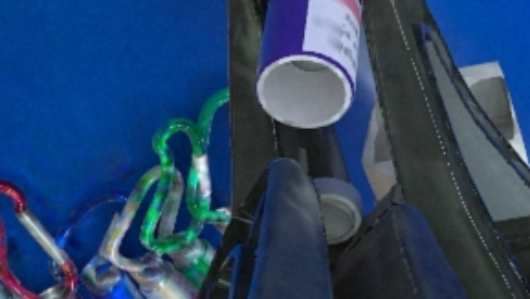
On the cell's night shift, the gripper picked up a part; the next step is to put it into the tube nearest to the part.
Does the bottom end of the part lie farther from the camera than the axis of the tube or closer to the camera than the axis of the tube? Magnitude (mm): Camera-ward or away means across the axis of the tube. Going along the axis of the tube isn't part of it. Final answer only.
3.0 mm farther

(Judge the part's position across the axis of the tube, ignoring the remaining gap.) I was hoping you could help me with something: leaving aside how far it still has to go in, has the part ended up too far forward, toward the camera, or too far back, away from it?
back

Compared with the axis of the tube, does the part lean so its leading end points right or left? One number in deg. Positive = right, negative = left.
-3

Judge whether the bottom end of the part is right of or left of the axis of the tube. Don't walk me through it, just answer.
Right

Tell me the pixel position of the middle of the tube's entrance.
[304, 92]

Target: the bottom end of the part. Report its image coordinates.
[326, 202]

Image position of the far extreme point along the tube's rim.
[301, 123]

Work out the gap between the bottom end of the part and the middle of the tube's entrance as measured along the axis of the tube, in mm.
16.7

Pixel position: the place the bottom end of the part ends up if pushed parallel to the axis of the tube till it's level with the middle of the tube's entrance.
[333, 112]
